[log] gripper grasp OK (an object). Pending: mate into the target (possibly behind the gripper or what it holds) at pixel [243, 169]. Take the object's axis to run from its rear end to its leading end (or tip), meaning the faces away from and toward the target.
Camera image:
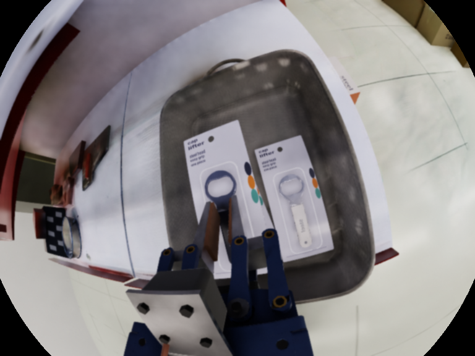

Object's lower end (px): (224, 201)
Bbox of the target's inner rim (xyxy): [162, 46, 372, 299]
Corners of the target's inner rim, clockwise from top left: (162, 101), (299, 46), (372, 284), (183, 299)
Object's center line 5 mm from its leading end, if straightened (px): (222, 200)
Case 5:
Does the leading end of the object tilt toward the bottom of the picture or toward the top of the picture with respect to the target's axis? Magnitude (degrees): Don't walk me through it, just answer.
0 degrees
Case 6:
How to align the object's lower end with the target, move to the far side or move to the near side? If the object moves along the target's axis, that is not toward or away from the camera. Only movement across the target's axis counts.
Near side
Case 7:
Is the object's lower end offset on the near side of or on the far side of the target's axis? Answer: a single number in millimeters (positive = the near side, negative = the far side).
-4.6
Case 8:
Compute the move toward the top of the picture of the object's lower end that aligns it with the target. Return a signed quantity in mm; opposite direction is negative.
37.5
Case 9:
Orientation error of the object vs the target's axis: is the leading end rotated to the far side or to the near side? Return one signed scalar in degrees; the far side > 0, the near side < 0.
3
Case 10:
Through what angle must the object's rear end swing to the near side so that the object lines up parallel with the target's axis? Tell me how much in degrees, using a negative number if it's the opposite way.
-3
